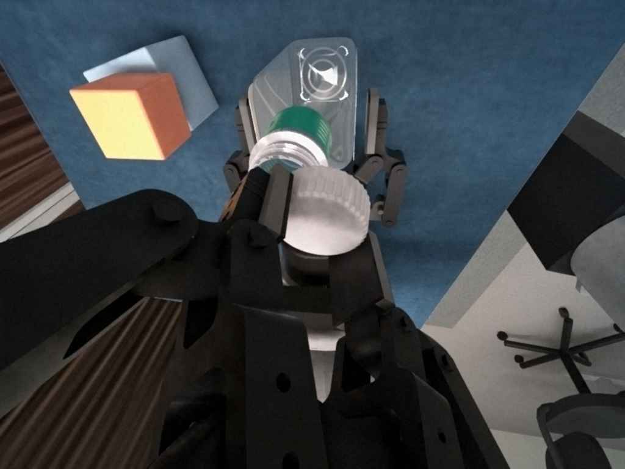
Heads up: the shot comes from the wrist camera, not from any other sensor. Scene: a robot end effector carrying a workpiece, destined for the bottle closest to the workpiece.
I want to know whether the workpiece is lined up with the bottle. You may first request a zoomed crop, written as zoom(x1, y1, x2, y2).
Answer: zoom(150, 20, 420, 290)
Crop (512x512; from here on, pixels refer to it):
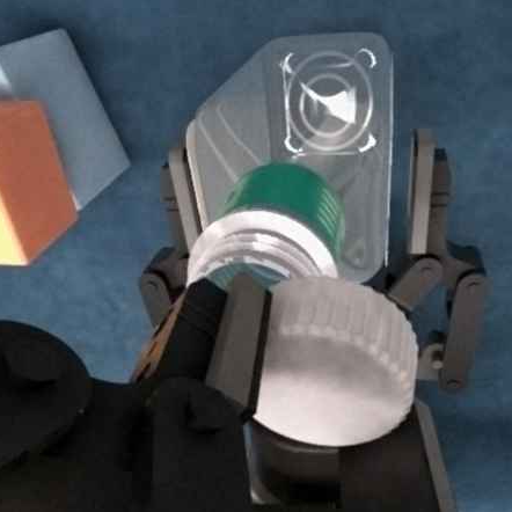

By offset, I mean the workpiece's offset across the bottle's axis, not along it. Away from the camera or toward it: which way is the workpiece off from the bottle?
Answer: toward

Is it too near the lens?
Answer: Yes

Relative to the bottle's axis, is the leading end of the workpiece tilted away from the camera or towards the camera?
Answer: Towards

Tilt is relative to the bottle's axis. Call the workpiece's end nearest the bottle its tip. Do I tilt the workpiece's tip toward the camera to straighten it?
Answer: No.

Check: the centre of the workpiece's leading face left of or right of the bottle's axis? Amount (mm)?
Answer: 17.4 mm right

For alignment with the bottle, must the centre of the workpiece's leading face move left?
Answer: Yes

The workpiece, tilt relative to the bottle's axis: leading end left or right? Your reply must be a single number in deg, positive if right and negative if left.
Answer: 1

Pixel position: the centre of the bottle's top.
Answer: [251, 318]

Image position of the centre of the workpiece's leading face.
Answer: [328, 345]

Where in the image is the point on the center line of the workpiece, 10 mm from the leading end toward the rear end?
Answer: [319, 381]

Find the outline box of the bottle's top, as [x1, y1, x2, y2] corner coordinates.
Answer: [185, 255, 318, 370]

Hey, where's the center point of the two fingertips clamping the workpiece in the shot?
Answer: [309, 387]

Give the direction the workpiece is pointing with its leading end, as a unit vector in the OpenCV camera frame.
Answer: [0.18, -0.79, 0.59]

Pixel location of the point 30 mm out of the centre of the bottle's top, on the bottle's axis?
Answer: [219, 407]

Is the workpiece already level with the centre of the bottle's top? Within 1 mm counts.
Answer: No

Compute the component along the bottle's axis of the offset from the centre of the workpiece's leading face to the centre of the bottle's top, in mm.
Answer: 9.4

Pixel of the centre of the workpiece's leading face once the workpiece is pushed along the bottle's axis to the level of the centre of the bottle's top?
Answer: [331, 320]
